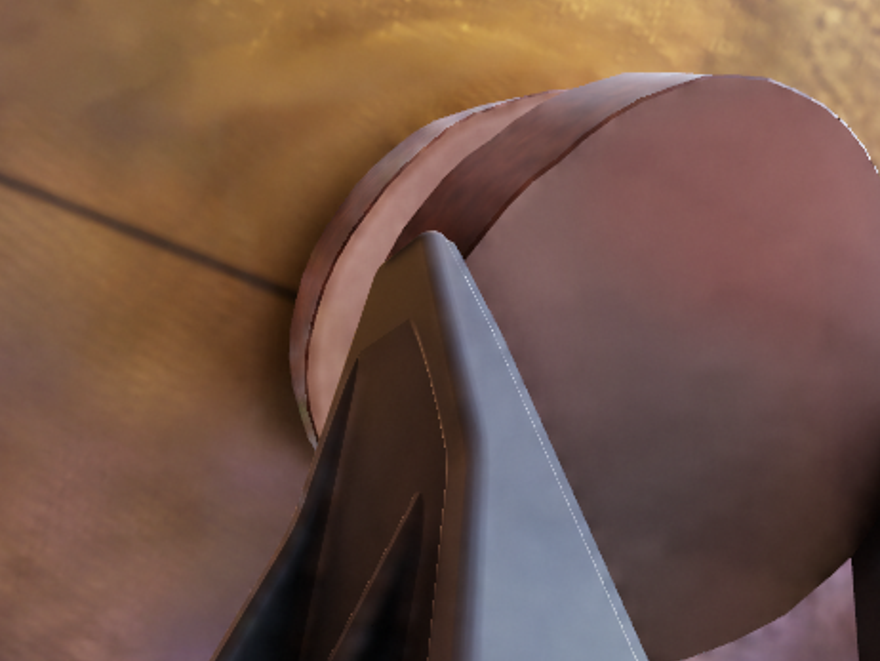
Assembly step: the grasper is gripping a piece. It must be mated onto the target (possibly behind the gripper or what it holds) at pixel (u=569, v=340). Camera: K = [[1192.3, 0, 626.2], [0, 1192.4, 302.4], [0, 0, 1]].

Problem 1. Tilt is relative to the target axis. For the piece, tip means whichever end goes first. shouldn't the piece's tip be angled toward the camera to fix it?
no

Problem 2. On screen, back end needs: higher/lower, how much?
Higher, 6°

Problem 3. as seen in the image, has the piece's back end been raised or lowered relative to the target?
it's been lowered.

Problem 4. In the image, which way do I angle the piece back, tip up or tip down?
Tip down

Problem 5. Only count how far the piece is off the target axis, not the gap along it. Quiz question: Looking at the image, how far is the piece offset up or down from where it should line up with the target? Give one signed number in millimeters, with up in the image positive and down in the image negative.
+1 mm

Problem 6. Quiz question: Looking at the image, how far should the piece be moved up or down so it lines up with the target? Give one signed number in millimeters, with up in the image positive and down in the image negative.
-1 mm

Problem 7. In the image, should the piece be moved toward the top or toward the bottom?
Bottom
